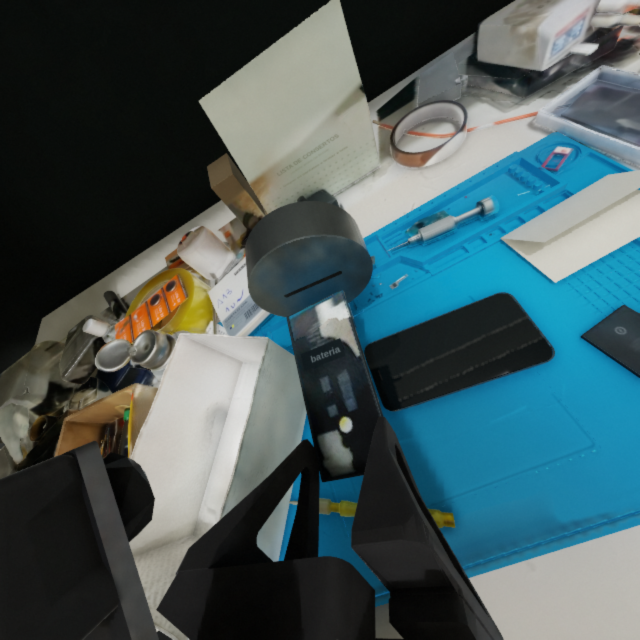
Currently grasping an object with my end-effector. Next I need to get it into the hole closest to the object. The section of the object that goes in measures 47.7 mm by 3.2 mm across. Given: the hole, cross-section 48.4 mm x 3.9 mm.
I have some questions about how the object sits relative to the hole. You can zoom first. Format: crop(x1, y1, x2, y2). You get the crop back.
crop(150, 210, 470, 530)
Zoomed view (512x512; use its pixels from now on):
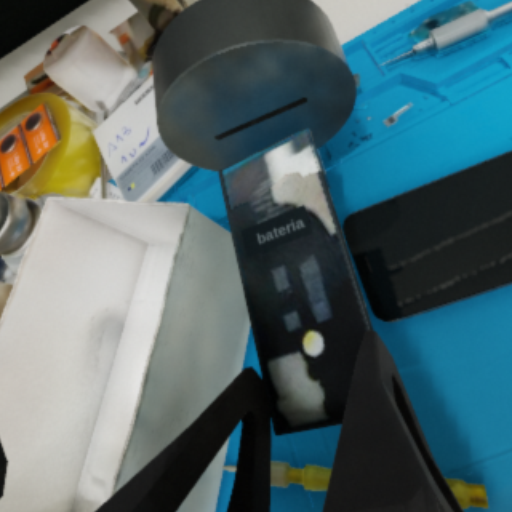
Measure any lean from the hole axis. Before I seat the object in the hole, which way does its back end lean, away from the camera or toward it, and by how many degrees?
Away from the camera, by 8 degrees.
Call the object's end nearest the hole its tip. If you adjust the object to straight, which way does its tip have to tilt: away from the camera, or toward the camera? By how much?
Away from the camera, 8 degrees
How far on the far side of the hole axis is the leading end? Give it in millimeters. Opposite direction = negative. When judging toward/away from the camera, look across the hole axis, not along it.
-4.4
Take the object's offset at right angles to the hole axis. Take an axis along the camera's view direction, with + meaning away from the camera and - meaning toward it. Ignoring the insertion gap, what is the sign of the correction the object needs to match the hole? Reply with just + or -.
+
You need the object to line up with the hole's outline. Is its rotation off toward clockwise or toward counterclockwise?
It's off toward counterclockwise.
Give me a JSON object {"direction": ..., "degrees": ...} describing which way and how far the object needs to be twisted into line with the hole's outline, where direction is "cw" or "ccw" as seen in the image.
{"direction": "cw", "degrees": 9}
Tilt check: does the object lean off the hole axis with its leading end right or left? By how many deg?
1° left
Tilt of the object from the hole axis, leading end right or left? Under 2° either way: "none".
none
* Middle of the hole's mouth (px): (259,119)
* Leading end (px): (261,150)
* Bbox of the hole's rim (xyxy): [213, 96, 308, 140]
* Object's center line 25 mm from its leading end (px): (275,202)
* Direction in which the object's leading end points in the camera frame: [-0.24, -0.90, 0.37]
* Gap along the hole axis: 20.1 mm
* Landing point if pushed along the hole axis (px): (253,115)
